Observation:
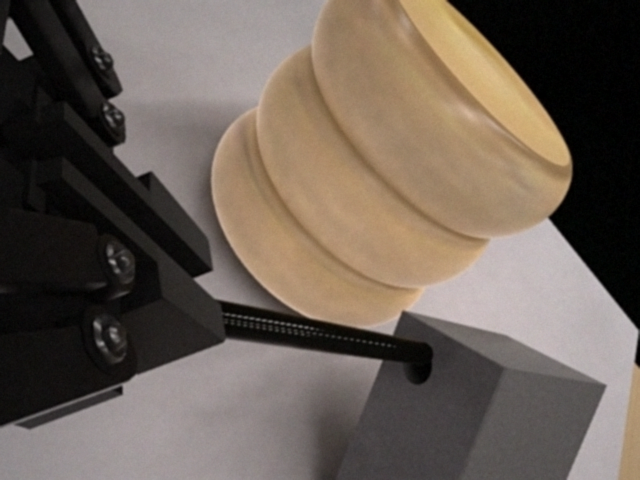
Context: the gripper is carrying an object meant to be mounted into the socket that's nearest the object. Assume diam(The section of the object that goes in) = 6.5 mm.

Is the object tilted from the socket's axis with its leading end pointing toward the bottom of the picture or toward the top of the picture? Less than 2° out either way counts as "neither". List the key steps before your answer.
Leading end at [429, 354]
50 mm back along its center line: [265, 327]
If it were straight, that would be at [264, 325]
The difference has a component of 1.1 px toward the bottom of the picture
At about 5.29 px/mm, that's 1.1 / 5.29 = 0.2 mm
Its tail end leans asin(0.2 / 50) = 0° that way
Final answer: neither
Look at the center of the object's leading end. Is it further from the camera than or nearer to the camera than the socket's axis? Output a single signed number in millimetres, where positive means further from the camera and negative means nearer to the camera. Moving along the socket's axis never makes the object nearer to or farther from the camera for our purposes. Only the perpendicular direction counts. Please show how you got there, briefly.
Leading end at [429, 354], socket at [417, 365]
Gap along the axis ≈ 3.8 mm
Pushed straight in, it lands at [438, 356]
Its miss has a component of 19.9 px nearer to the camera
Scale that way ≈ 3.09 px/mm
Offset = 19.9 / 3.09 = 6.4 mm
Final answer: -6.4
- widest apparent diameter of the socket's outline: 38 px
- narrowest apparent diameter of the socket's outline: 29 px
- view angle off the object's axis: 38°
